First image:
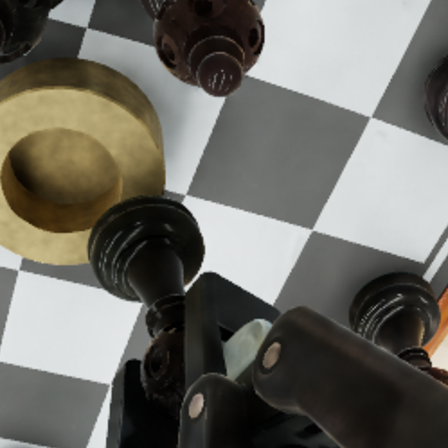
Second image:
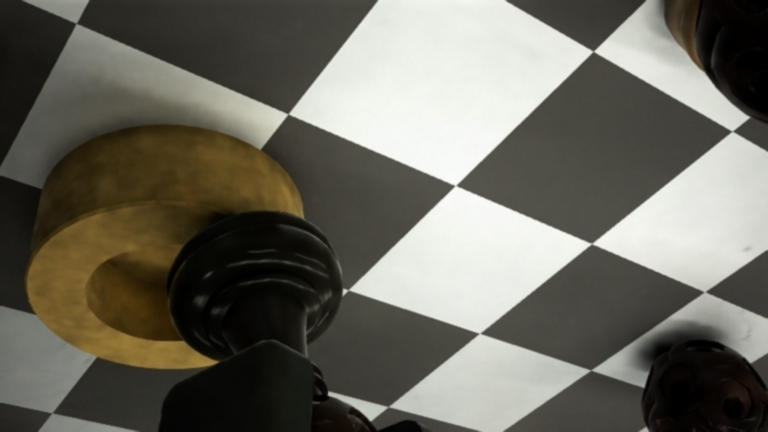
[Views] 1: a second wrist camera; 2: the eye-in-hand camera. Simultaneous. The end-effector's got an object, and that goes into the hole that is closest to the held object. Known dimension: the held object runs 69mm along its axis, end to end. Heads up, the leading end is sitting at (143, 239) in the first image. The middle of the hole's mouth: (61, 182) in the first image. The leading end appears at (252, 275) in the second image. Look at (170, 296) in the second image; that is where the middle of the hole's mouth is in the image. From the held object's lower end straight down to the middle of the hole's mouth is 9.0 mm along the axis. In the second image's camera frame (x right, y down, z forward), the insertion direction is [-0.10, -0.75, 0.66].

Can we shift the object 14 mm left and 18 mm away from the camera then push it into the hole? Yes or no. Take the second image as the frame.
No. Tilt the object's back end 7 degrees left and 12 degrees away from the camera, pivoting on its leading end. Then make that move, and guide it straight in.
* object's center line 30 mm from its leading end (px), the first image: (176, 326)
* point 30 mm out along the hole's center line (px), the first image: (50, 253)
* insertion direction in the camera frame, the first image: [-0.08, -0.66, 0.75]
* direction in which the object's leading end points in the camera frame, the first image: [-0.29, -0.70, 0.65]
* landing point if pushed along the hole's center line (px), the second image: (251, 234)
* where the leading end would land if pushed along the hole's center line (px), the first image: (142, 219)
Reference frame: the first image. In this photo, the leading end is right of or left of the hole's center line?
right
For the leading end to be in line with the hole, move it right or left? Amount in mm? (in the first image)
left, 21 mm
